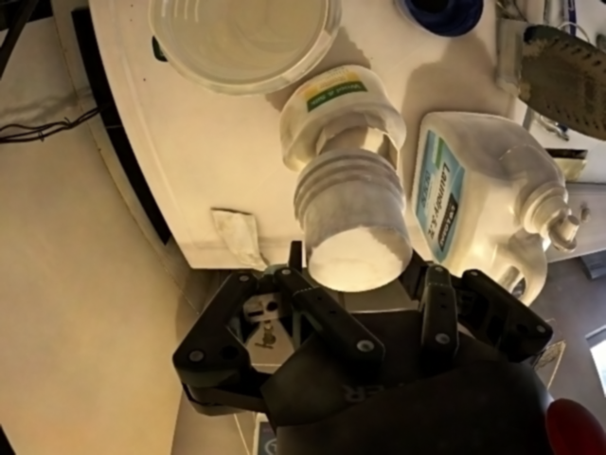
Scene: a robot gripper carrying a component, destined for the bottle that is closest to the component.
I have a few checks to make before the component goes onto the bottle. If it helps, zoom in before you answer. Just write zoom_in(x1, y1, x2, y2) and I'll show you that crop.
zoom_in(240, 100, 450, 310)
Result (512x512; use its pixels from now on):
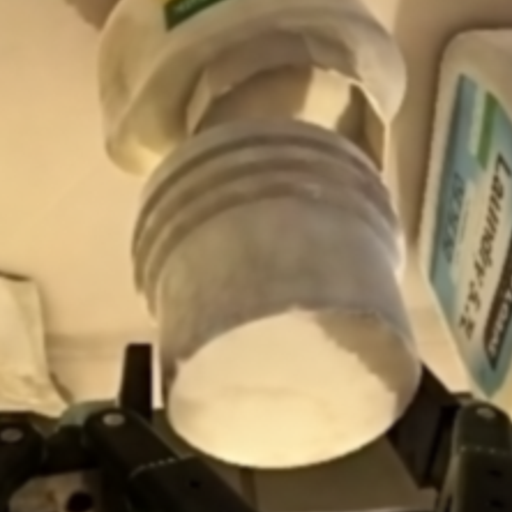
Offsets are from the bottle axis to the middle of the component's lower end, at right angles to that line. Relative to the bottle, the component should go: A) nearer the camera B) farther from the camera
A
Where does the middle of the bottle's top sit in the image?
(291, 156)
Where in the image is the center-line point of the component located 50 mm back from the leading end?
(287, 357)
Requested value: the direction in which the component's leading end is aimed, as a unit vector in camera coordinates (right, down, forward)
[0.01, -0.70, 0.72]
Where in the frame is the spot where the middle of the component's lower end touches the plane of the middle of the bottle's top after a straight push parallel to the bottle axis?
(254, 179)
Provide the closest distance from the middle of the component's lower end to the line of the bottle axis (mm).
14.1 mm
